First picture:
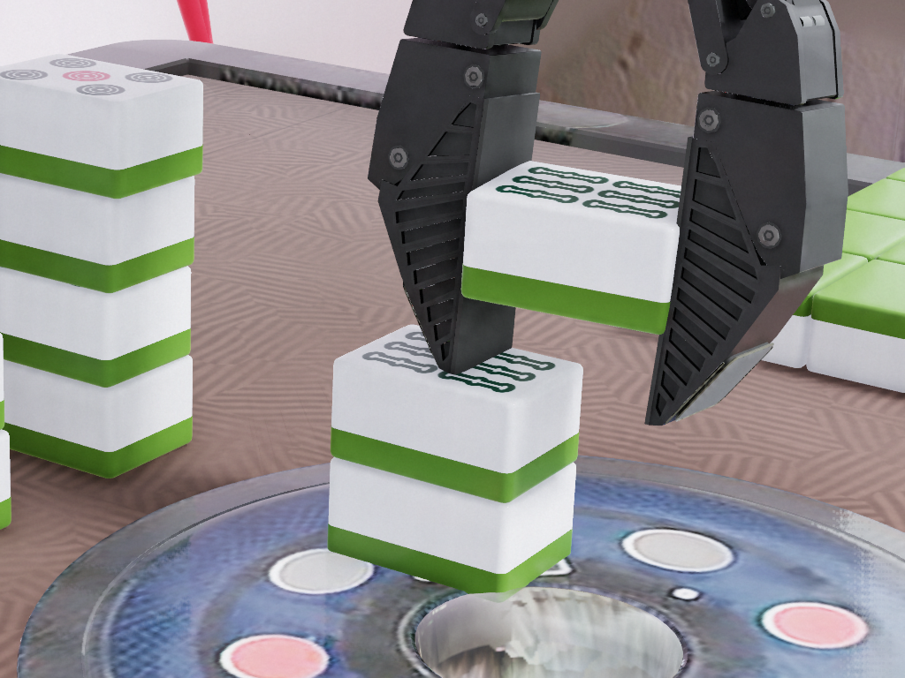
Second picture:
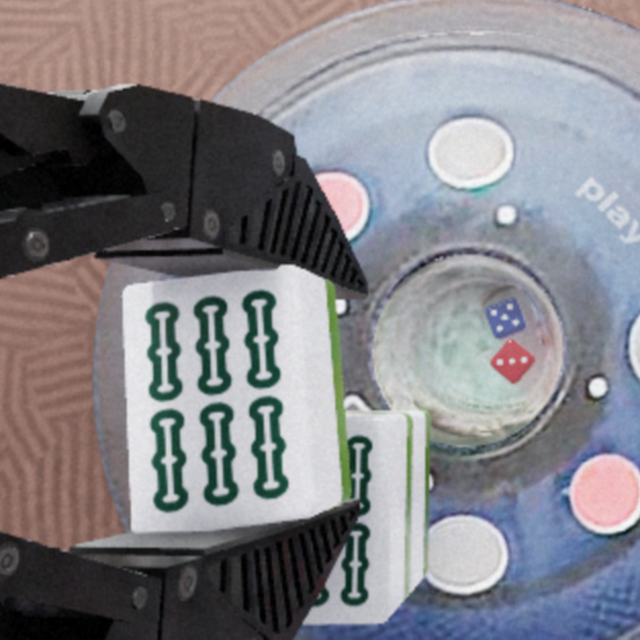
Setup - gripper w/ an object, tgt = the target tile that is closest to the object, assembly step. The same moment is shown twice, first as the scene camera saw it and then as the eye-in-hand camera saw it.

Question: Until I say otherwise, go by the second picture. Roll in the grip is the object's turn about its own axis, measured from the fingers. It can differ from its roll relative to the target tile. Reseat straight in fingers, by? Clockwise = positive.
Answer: +7°

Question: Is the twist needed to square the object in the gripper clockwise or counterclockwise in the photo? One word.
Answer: clockwise

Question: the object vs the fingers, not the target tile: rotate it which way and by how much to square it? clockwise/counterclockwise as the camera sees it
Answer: clockwise, 7°

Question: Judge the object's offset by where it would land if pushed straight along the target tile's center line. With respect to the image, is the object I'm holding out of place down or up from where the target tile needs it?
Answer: up

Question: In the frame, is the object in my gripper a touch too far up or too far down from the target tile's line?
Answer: up

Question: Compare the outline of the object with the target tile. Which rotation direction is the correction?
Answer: Clockwise
